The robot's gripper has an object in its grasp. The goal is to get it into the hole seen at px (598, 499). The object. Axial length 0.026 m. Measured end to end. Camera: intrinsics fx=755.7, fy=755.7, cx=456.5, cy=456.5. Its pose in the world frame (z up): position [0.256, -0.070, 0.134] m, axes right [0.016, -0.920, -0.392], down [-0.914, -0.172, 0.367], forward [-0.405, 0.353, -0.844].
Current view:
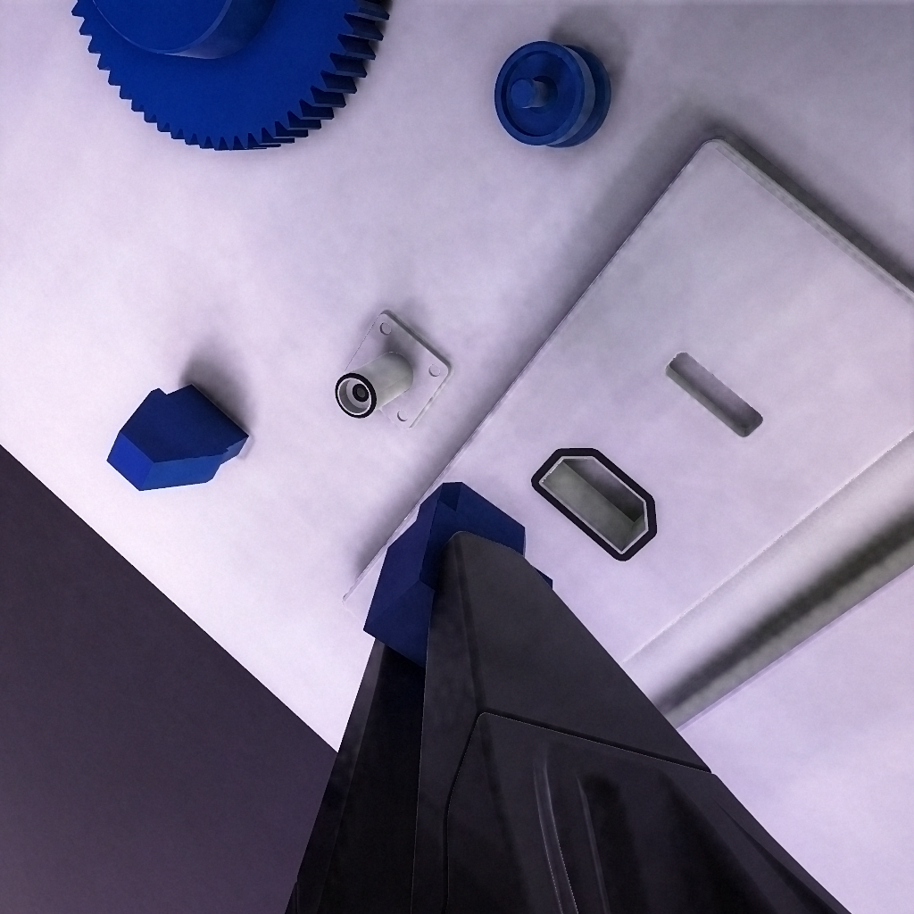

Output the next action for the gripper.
Tilt the object's tail end 15.6 degrees left and 10.3 degrees up in the image, pivoting on its leading end. Move the object 14 mm right and 4 mm down in the image. Then slide it straight in.
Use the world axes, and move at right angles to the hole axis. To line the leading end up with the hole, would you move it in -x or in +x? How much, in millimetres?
4 mm -x
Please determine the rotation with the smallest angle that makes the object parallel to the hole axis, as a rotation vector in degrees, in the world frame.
[-16, 10, 0]
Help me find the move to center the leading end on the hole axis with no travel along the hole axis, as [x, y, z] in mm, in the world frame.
[-3.7, -14.2, 0.0]
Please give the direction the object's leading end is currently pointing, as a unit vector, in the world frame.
[0.17, 0.27, -0.95]
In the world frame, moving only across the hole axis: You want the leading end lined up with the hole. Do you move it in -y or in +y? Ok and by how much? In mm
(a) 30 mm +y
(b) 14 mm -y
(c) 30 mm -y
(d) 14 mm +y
b
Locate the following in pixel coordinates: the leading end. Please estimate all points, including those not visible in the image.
(477, 519)
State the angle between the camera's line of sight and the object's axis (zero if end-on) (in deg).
38.9
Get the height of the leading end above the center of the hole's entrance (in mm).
22
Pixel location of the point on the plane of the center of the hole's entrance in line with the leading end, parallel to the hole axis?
(523, 465)
